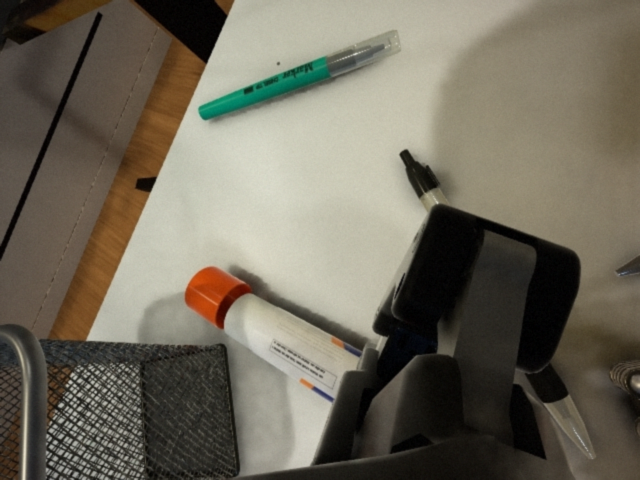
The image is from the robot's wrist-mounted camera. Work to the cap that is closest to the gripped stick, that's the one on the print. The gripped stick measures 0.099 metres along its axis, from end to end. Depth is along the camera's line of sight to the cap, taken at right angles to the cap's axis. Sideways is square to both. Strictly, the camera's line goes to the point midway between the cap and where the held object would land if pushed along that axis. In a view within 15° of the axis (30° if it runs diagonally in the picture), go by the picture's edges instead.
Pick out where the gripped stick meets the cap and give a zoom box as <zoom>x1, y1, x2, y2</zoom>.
<zoom>190, 250, 360, 420</zoom>
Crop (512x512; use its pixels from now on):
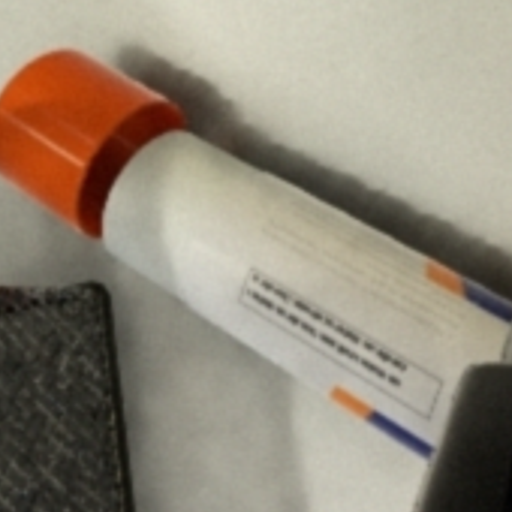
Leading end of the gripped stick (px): (155, 195)
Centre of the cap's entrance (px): (134, 170)
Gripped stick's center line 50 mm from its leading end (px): (383, 329)
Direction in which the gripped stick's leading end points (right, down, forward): [-0.82, -0.32, 0.48]
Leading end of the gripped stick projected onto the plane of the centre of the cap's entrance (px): (135, 182)
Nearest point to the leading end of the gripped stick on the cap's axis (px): (155, 183)

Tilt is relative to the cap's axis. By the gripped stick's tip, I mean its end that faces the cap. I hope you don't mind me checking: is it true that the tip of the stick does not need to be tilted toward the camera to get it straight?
No

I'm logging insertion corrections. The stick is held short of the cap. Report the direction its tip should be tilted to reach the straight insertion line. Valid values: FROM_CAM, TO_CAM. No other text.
TO_CAM

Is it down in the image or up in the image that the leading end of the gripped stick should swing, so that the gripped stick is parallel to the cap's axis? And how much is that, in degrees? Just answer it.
Up, 1.5°

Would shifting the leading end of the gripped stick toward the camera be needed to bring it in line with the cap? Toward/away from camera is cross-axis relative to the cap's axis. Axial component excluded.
Yes

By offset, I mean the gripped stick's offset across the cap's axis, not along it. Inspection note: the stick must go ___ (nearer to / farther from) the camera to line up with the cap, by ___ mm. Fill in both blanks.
Nearer to, 2.4 mm

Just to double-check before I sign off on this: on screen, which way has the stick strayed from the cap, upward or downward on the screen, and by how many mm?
Downward, 1.7 mm

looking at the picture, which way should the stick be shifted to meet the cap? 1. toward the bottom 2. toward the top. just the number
2
